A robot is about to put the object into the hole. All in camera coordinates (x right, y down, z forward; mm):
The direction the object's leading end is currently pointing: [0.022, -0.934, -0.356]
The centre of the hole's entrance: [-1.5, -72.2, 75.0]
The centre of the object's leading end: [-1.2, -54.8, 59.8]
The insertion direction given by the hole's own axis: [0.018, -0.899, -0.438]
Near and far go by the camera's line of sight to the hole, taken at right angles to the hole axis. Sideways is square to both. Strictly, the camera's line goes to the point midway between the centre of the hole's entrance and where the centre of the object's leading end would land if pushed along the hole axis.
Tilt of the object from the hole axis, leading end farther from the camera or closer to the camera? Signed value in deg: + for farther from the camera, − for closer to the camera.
5

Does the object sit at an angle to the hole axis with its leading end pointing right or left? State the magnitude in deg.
0 degrees

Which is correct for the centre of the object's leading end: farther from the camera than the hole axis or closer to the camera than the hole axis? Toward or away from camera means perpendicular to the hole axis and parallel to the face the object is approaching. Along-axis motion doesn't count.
Closer

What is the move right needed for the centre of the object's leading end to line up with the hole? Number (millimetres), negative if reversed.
-0.1
